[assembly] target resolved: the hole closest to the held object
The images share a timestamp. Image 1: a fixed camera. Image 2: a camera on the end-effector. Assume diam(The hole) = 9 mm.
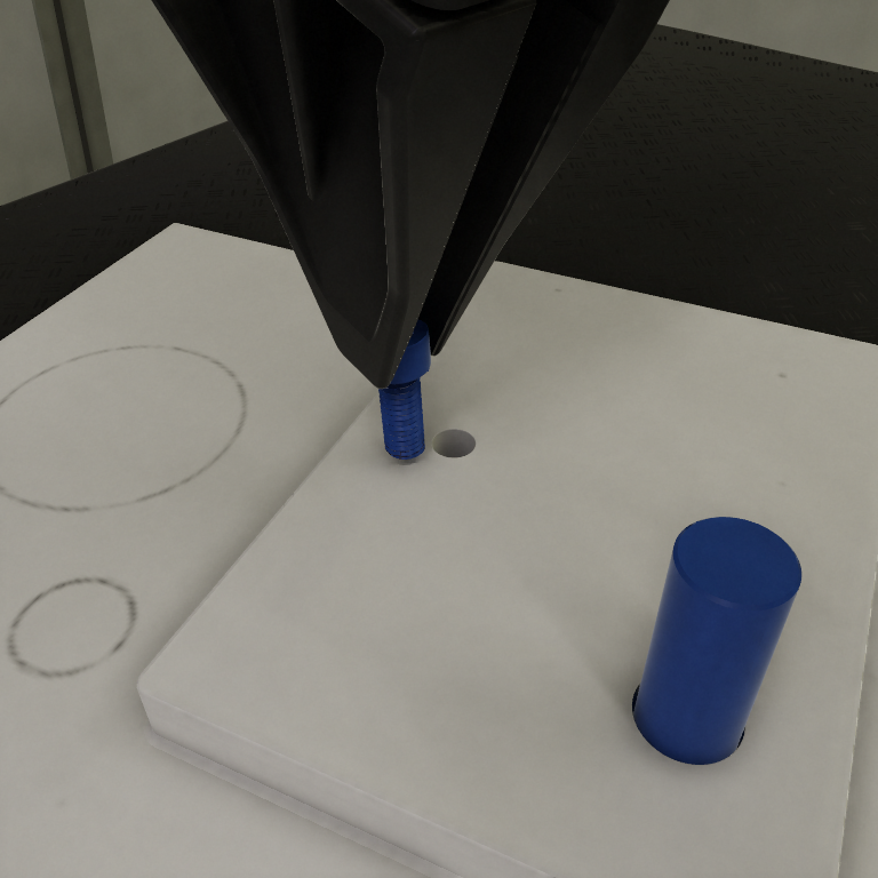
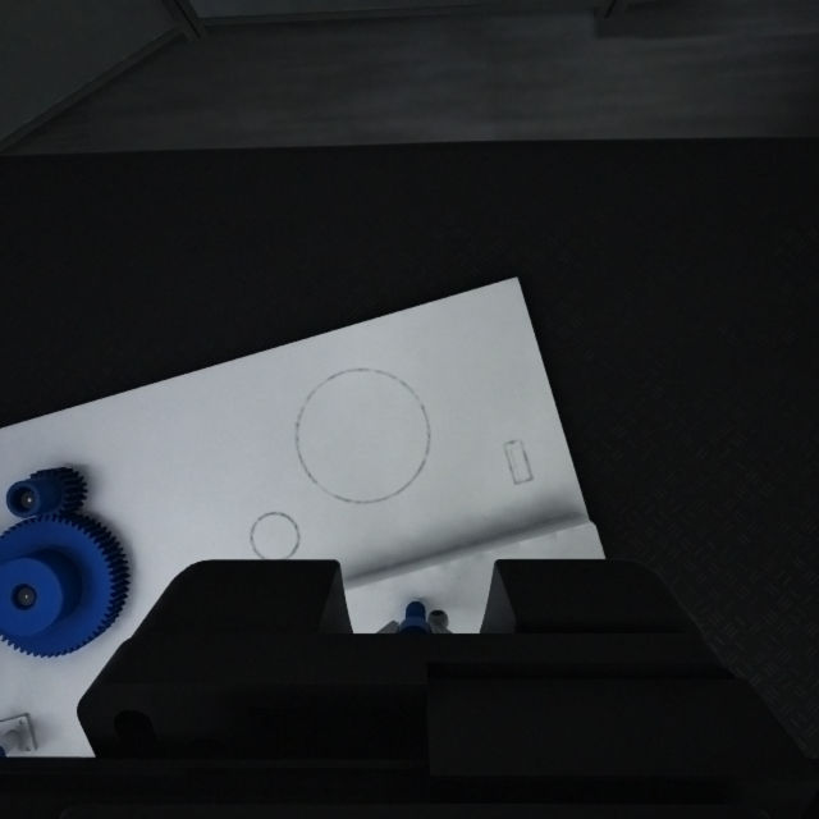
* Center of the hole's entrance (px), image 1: (453, 442)
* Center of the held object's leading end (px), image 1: (405, 447)
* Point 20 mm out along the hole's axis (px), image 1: (454, 364)
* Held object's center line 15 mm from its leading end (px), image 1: (398, 387)
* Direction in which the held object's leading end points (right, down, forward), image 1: [0.06, 0.77, 0.63]
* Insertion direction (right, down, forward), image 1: [0.01, 0.76, 0.65]
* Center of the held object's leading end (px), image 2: (415, 610)
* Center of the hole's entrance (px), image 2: (437, 621)
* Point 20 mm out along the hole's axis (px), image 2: (440, 647)
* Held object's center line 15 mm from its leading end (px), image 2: (414, 627)
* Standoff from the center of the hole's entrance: 2.1 mm
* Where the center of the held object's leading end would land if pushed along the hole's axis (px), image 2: (415, 608)
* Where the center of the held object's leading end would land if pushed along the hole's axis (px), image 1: (405, 454)
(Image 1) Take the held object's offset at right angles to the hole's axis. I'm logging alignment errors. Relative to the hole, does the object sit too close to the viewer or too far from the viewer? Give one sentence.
It sits too close to the viewer.
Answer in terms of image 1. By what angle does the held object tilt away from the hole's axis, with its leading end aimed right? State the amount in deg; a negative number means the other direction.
3
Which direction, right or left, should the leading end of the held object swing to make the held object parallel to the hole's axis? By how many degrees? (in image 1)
Left, 3°
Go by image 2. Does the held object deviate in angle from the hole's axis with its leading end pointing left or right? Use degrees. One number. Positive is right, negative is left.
1
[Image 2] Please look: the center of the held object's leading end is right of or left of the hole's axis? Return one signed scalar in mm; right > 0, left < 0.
-9.2
